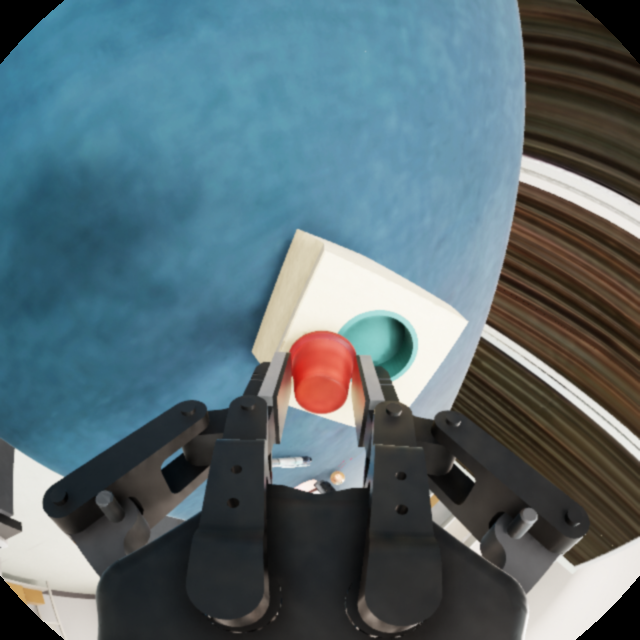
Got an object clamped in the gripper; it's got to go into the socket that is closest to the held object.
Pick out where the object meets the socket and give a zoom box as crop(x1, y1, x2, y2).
crop(190, 240, 460, 510)
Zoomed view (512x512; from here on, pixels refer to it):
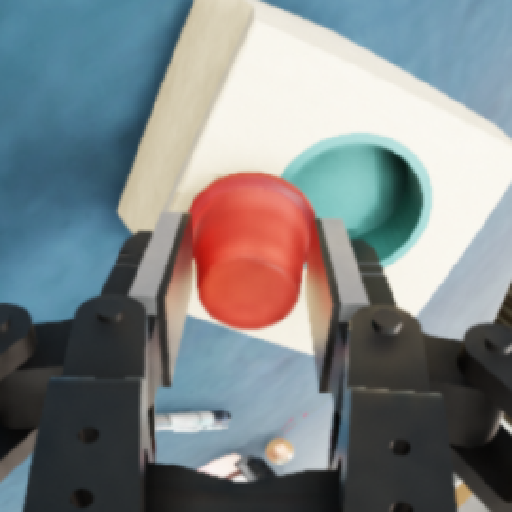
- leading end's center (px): (251, 230)
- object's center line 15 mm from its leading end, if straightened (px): (251, 264)
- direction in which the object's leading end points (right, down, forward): [0.03, -0.42, 0.91]
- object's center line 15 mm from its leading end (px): (249, 265)
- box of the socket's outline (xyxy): [280, 143, 423, 269]

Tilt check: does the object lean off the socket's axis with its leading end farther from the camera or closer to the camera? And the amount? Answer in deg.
1° closer

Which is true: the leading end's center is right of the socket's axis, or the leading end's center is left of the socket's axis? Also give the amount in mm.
26.5 mm left

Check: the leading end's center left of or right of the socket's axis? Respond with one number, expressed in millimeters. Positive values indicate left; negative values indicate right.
26.5
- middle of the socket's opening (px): (352, 210)
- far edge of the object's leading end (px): (262, 280)
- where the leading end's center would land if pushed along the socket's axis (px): (251, 226)
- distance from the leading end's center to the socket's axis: 26.5 mm
